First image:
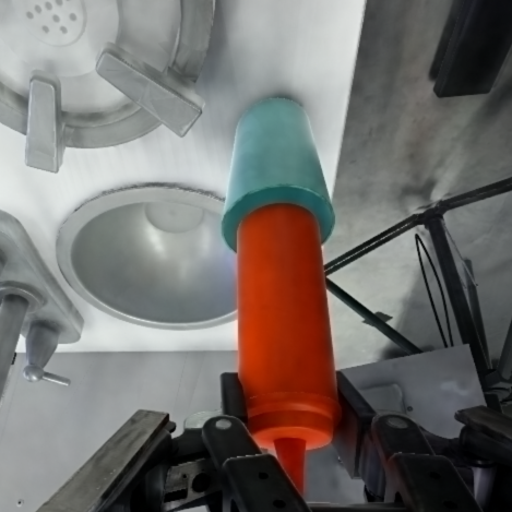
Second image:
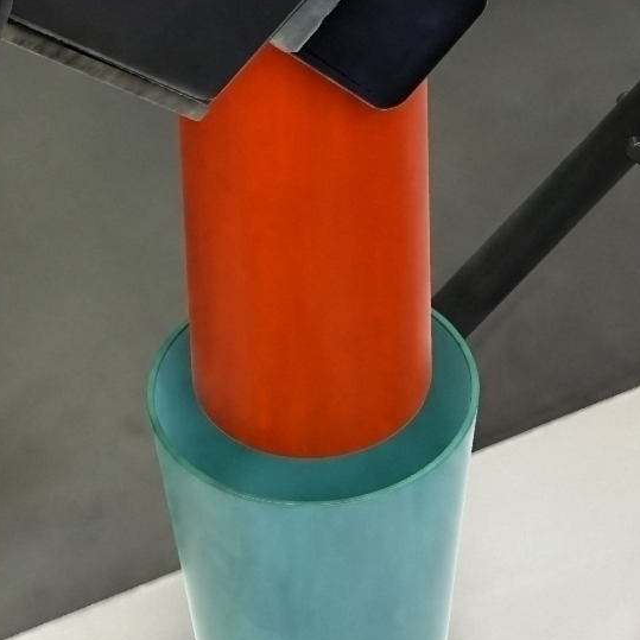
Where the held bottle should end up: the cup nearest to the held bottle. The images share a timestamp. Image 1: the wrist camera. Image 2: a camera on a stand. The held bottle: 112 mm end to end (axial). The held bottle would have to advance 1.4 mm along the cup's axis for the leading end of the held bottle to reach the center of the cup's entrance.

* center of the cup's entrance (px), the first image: (276, 228)
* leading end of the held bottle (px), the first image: (277, 231)
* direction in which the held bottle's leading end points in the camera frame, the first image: [0.06, -0.87, 0.49]
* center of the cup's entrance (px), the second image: (312, 386)
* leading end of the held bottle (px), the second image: (312, 379)
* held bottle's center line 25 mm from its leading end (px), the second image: (307, 251)
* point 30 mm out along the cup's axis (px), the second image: (306, 235)
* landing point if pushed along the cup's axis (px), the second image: (312, 385)
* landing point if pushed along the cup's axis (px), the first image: (277, 229)
